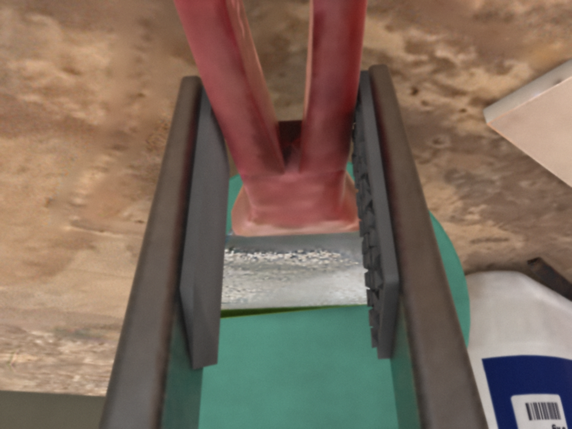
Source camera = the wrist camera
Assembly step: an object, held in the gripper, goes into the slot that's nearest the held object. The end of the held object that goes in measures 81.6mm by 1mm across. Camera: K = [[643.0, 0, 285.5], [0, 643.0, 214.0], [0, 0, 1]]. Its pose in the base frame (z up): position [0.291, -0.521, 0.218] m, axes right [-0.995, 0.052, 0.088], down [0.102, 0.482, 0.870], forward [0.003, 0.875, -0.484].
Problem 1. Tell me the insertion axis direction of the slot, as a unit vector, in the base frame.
[0.00, 0.98, -0.22]
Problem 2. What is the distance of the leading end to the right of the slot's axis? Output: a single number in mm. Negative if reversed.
1
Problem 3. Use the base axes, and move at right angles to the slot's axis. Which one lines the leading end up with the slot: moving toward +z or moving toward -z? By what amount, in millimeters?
0 mm
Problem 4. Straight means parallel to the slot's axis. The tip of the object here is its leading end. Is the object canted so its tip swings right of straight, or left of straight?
Right
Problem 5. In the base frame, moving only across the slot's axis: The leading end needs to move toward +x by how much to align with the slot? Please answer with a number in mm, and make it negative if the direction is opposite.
1
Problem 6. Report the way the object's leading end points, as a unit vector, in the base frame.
[-0.02, 1.00, -0.09]
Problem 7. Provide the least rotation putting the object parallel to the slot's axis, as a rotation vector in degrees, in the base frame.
[-8, 0, -1]
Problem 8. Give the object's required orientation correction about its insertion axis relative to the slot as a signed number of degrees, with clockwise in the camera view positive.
-4°
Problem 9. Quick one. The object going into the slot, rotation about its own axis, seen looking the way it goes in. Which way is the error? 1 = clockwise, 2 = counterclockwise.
1
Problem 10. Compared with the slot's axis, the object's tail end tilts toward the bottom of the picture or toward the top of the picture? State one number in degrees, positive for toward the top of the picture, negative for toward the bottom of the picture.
7
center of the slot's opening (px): (309, 305)
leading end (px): (310, 305)
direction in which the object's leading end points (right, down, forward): [0.07, 0.40, 0.91]
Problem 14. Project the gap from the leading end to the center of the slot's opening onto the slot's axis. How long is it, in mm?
Can't tell exactly from nearly end-on: probably 0 to 18 mm. A side view would help.
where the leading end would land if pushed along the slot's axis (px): (310, 305)
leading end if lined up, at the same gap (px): (309, 305)
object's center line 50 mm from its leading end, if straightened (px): (311, 283)
